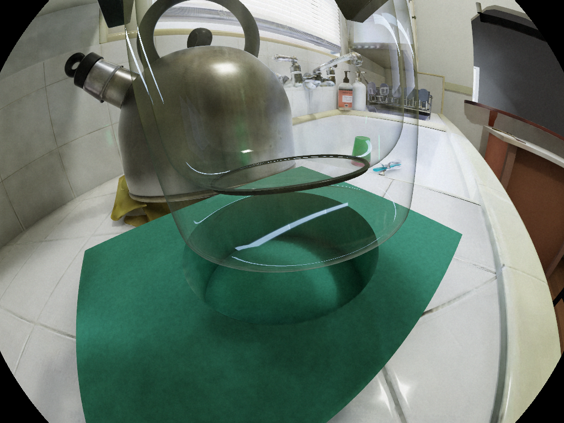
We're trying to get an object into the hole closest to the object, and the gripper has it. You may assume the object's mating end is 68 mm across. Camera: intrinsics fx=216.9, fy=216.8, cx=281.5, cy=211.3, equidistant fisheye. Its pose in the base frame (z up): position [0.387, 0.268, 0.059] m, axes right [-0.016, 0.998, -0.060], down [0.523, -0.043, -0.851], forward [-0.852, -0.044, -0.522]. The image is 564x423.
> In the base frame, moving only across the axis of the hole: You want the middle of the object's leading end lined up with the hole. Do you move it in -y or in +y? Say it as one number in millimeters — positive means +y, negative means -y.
-6.0

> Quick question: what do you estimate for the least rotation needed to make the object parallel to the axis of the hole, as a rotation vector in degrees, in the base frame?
[-5, 10, 0]

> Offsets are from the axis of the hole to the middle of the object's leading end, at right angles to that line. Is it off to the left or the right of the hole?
right

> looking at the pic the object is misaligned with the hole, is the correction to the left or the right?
to the left

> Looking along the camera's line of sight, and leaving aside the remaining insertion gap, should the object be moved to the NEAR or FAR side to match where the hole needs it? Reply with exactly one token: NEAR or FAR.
FAR

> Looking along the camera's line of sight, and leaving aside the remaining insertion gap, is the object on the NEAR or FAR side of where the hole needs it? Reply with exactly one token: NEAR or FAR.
NEAR

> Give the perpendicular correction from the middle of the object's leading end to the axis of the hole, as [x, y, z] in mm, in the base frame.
[-7.9, -6.0, 0.0]

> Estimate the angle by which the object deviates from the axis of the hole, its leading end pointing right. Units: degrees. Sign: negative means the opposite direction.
+5

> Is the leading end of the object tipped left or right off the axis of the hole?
right

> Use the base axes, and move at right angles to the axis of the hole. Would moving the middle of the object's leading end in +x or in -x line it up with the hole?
-x

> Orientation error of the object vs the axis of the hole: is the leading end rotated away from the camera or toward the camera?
toward

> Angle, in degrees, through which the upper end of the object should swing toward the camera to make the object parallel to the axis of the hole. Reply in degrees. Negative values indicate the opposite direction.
+10

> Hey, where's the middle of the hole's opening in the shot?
(278, 235)

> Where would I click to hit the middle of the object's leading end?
(294, 210)

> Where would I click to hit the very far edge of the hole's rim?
(278, 192)

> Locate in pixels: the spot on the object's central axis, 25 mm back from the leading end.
(282, 123)

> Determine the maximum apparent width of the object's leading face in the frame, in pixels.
213

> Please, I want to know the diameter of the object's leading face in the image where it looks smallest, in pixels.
92

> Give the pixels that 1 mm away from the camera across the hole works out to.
1.7

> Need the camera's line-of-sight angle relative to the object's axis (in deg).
69

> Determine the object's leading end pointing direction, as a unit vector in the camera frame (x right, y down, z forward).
[0.15, 0.92, 0.36]

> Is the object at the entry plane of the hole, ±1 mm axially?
no

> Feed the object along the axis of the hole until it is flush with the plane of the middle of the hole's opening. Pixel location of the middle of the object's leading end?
(296, 249)
